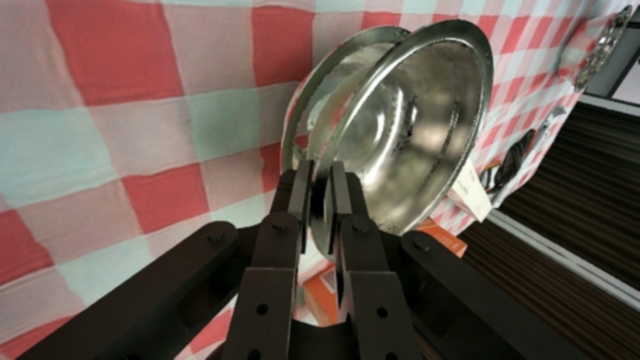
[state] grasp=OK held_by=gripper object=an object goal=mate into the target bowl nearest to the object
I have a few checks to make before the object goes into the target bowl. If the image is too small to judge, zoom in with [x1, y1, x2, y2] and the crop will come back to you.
[150, 0, 480, 330]
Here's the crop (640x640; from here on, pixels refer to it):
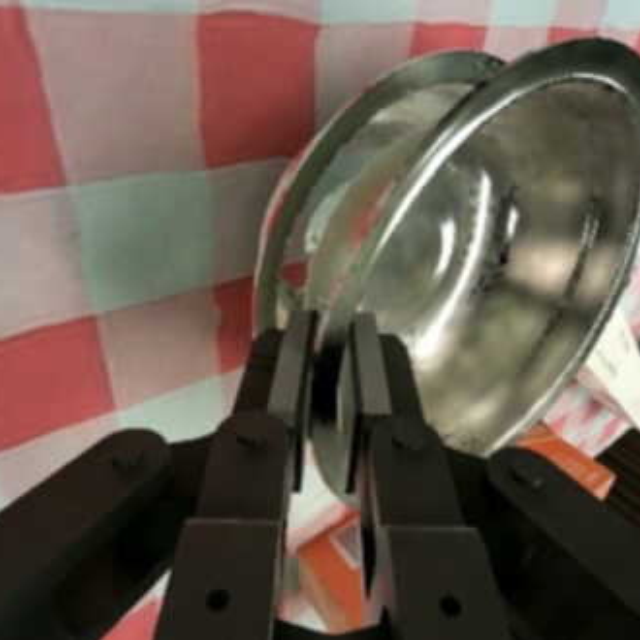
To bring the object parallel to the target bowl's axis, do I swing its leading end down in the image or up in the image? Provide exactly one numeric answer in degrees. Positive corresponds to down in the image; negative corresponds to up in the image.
-0.2
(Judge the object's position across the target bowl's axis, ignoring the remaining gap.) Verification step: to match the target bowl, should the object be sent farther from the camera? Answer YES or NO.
YES
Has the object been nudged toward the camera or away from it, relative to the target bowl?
Toward it
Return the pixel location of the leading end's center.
(402, 260)
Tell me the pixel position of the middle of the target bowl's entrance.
(420, 271)
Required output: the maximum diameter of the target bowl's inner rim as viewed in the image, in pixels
362
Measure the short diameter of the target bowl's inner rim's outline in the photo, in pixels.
217
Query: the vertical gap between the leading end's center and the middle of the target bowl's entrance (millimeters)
1.6
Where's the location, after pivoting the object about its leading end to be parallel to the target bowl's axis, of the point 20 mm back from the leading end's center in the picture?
(447, 285)
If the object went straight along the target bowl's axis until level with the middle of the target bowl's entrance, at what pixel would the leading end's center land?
(399, 258)
